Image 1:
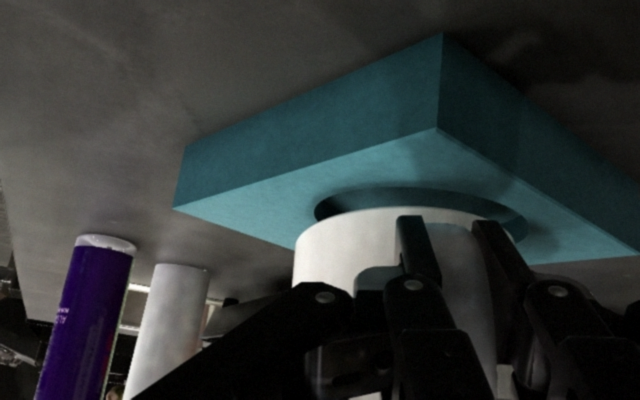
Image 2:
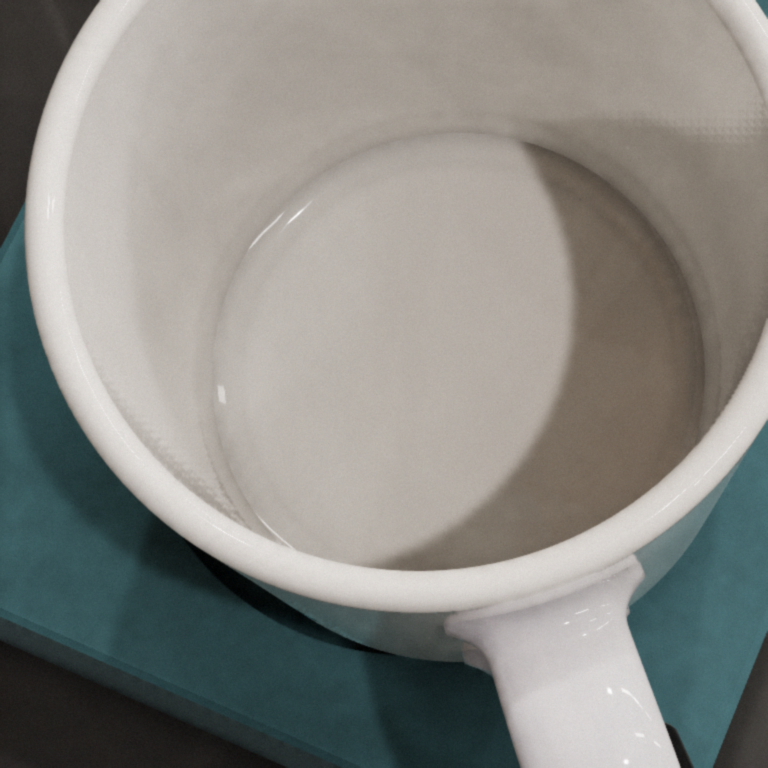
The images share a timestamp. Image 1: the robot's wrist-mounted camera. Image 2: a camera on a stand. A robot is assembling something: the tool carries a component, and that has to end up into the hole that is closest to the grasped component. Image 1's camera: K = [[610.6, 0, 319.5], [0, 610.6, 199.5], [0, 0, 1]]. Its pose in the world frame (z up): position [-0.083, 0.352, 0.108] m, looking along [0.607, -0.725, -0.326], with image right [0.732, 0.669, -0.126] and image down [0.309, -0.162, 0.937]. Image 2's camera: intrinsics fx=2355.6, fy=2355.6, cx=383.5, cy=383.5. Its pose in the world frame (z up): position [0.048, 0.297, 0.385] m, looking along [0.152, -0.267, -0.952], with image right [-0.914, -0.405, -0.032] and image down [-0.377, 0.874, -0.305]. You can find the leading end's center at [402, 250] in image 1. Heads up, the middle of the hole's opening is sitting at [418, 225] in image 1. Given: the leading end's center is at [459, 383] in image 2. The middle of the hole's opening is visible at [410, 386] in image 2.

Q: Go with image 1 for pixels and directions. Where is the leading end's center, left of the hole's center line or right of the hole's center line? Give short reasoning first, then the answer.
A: Leading end at [402, 250], hole at [418, 225]
Gap along the axis ≈ 12.7 mm
Pushed straight in, it lands at [405, 219]
Its miss has a component of 13.6 px left
Scale that way ≈ 2.51 px/mm
Offset = 13.6 / 2.51 = 5.4 mm
Answer: left
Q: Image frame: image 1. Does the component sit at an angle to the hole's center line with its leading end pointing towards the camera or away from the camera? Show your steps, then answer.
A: If it were straight, the component would be seen about 75° from end-on
It's seen about 69° from end-on
Its back end leans 75 - 69 = 6° towards the camera, so its leading end points away from the camera
Answer: away
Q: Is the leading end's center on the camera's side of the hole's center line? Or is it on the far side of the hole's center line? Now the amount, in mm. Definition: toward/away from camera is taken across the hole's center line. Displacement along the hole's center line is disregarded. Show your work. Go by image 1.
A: Image 1: leading end at [402, 250], hole at [418, 225]
Image 2: leading end at [459, 383], hole at [410, 386]
Let g be the gap along the axis, d the offset away from image 1's camera, and s the offset to the right in image 1
s ≈ -5.4 mm
In image 1 it looks 10.1 mm out along the axis: 0.95 g + 0.3 d = 10.1
In image 2 it looks -0.1 mm out along the axis: 0.31 g + 0.89 d - 0.35 s = -0.1
Solving: g = 12.7 mm, d = -6.7 mm
Answer: camera's side, 6.7 mm
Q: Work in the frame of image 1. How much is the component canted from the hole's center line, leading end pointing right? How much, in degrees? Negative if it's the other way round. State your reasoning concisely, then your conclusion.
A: Leading end at [402, 250]
10 mm back along its center line: [403, 274]
If it were straight, that would be at [400, 275]
The difference has a component of 2.5 px right
At about 2.62 px/mm, that's 2.5 / 2.62 = 1.0 mm
Its back end leans asin(1.0 / 10) = 6° that way, so its leading end points left
Answer: -6
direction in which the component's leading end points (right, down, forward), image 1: [0.04, -0.90, 0.43]
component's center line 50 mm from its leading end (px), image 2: [443, 316]
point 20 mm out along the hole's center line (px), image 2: [407, 345]
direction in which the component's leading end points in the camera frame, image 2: [0.08, 0.18, 0.98]
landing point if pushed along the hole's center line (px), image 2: [460, 408]
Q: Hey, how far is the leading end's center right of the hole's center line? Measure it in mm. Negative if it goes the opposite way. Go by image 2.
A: 7.6
